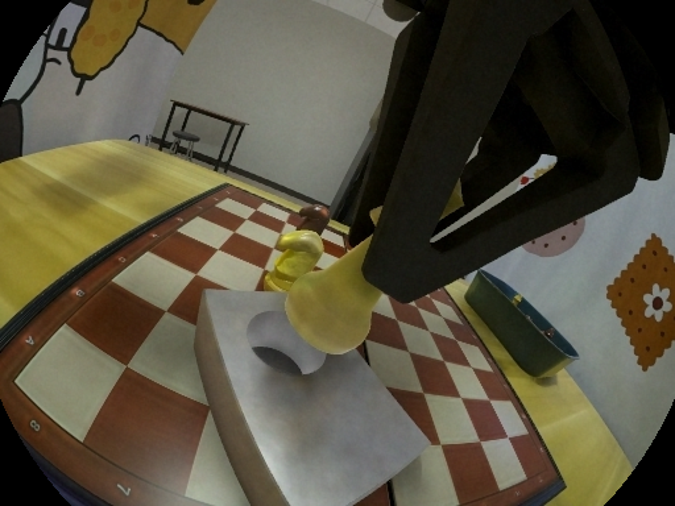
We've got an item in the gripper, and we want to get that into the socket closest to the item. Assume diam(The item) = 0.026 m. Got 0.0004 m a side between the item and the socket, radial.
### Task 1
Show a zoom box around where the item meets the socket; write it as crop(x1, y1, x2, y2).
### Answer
crop(150, 230, 360, 440)
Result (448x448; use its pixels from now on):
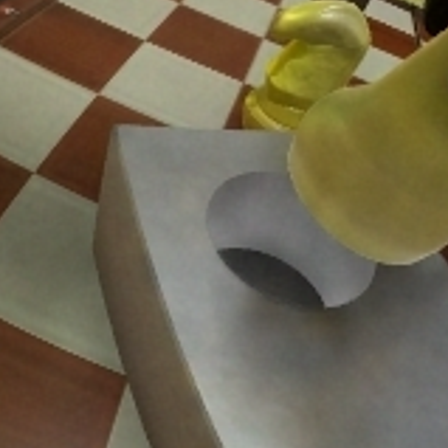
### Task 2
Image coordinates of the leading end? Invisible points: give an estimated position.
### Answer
(362, 194)
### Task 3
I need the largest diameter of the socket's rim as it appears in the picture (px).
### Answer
181 px
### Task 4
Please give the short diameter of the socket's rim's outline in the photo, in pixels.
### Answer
121 px
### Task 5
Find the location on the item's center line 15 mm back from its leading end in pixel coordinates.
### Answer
(430, 120)
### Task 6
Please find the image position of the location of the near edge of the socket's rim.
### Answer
(258, 291)
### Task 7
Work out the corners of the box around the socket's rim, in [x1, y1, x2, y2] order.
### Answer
[206, 171, 375, 308]
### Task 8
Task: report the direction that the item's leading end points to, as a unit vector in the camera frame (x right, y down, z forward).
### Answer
[-0.61, 0.74, 0.29]
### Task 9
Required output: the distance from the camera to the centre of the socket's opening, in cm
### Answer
8.2 cm
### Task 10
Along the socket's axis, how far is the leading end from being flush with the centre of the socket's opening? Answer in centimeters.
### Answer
1.15 cm
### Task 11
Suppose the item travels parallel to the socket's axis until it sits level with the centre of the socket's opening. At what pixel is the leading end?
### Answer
(331, 246)
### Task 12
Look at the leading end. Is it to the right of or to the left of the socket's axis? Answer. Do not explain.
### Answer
Right
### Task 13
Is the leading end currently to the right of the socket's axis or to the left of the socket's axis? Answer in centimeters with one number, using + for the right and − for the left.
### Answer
+0.58
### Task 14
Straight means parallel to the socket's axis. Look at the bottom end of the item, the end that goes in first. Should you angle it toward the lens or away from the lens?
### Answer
away
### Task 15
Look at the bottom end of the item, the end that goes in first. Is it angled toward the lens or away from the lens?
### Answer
toward
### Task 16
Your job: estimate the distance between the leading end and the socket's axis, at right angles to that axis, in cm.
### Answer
0.60 cm
